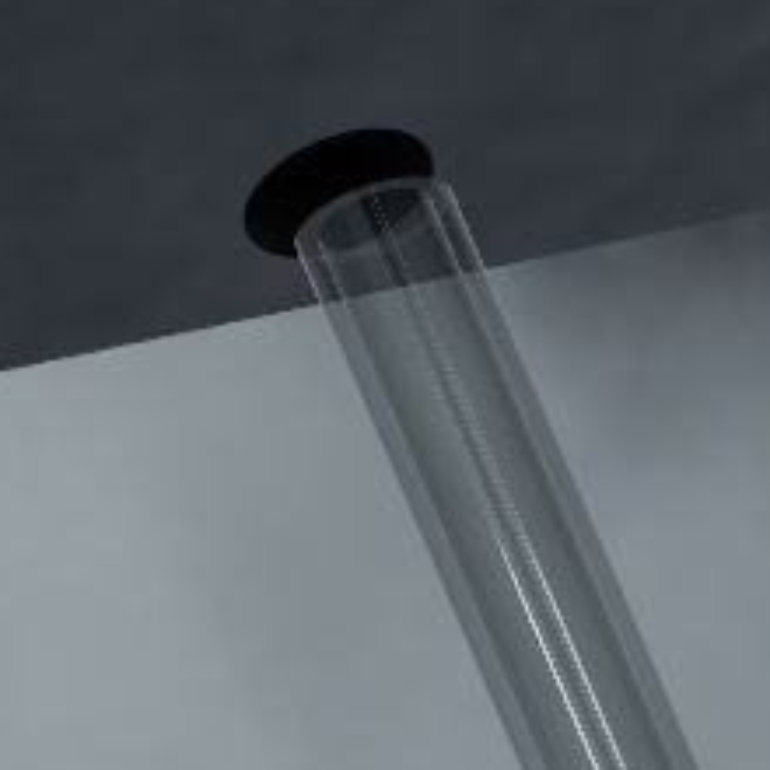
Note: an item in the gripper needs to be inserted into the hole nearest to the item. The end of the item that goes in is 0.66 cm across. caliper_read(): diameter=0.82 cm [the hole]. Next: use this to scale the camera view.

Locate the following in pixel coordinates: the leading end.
[374, 219]
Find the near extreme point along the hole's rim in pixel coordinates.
[312, 142]
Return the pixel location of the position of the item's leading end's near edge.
[357, 188]
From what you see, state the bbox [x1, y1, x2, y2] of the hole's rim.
[243, 128, 433, 257]
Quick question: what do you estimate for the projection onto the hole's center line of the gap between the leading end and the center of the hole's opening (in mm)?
2.7
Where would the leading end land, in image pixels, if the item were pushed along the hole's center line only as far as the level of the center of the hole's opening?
[345, 163]
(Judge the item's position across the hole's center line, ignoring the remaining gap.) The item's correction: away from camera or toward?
Away from the camera.
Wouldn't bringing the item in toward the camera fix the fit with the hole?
No
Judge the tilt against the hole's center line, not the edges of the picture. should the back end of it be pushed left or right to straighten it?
right
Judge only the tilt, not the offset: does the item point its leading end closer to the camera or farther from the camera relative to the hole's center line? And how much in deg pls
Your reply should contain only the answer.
8 degrees closer
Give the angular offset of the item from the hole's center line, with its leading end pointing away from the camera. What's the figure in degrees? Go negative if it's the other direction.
-8
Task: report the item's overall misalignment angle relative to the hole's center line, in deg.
9
